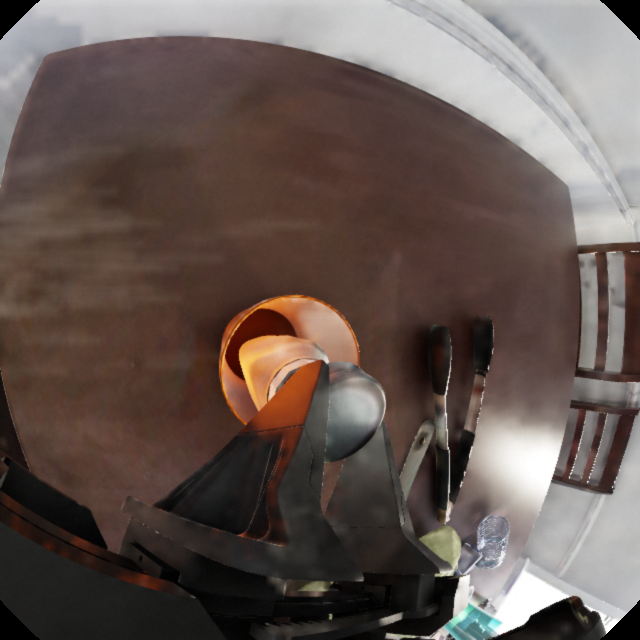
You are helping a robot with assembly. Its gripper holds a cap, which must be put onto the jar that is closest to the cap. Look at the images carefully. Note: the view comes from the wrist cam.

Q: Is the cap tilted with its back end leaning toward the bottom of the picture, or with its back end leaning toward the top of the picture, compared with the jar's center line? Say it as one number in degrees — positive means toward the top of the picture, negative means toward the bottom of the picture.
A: -12
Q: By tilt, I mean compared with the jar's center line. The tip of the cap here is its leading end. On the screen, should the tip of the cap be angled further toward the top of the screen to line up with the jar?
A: No
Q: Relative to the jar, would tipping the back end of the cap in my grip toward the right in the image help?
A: No
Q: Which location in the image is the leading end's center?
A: [328, 406]
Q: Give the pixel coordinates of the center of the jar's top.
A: [311, 401]
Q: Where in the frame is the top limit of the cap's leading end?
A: [334, 361]
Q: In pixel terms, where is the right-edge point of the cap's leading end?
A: [369, 398]
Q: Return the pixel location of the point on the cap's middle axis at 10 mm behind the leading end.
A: [340, 419]
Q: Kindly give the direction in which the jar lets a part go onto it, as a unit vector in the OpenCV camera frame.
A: [-0.40, -0.07, 0.91]
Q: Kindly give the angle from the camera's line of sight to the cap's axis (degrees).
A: 43°
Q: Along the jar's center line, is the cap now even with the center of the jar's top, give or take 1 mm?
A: no
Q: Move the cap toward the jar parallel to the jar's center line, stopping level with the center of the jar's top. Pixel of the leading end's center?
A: [318, 399]
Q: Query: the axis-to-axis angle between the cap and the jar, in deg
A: 12°
